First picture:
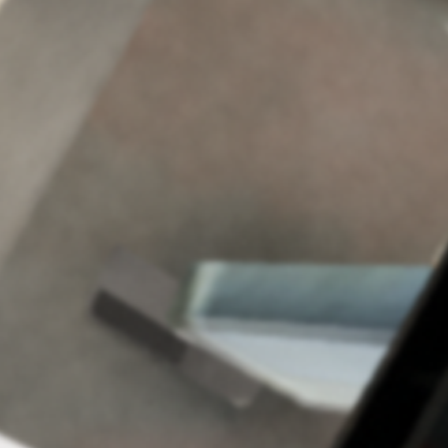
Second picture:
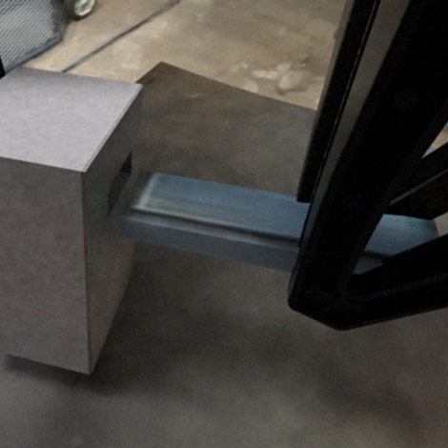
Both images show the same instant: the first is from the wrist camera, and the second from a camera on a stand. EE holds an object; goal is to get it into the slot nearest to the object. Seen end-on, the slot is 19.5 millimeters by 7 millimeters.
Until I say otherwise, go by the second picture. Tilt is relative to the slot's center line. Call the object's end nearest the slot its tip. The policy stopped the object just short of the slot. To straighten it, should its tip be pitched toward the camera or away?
Its tip should be pitched toward the camera.
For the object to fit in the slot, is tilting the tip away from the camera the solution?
No
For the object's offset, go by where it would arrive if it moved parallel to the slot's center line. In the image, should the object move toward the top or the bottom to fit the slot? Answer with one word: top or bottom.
top
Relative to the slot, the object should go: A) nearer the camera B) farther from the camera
B
